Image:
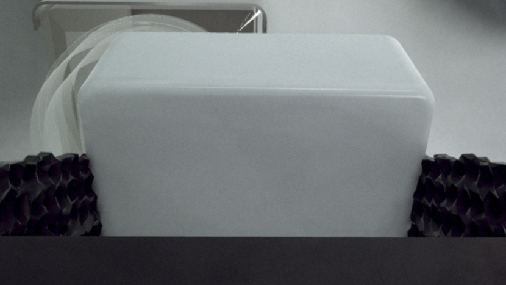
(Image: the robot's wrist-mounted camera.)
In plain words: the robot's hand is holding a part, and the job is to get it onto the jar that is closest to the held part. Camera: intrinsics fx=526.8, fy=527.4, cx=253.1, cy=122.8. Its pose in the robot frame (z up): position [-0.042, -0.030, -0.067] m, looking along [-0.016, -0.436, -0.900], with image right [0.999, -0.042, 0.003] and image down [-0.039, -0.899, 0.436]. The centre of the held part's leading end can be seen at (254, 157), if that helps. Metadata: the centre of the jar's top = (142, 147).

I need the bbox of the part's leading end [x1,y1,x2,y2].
[107, 30, 405, 256]

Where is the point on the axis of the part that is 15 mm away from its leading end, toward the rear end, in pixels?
(254, 198)

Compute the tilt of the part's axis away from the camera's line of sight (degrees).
33

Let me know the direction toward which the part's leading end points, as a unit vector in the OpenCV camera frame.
[0.01, -0.49, 0.87]

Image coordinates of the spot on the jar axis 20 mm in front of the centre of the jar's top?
(123, 194)

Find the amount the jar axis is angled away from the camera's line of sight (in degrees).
31

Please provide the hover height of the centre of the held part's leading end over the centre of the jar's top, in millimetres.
5.0

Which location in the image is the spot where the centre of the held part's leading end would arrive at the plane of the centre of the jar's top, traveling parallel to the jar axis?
(254, 147)

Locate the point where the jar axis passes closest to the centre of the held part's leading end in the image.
(138, 157)

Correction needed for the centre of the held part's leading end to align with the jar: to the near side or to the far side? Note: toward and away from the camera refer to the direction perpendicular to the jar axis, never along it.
Far side

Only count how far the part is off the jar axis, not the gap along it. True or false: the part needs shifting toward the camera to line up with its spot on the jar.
False

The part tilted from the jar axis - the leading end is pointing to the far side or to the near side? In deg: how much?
4° to the near side

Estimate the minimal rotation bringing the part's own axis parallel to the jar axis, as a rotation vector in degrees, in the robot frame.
[-3, 1, 0]

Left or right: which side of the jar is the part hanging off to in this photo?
right

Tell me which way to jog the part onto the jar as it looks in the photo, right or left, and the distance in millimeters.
Left, 25.9 millimeters

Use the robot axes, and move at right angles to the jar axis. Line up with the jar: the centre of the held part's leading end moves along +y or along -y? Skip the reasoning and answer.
+y

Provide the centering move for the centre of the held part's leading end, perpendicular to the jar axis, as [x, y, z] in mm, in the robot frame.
[-26.5, 1.1, 0.0]
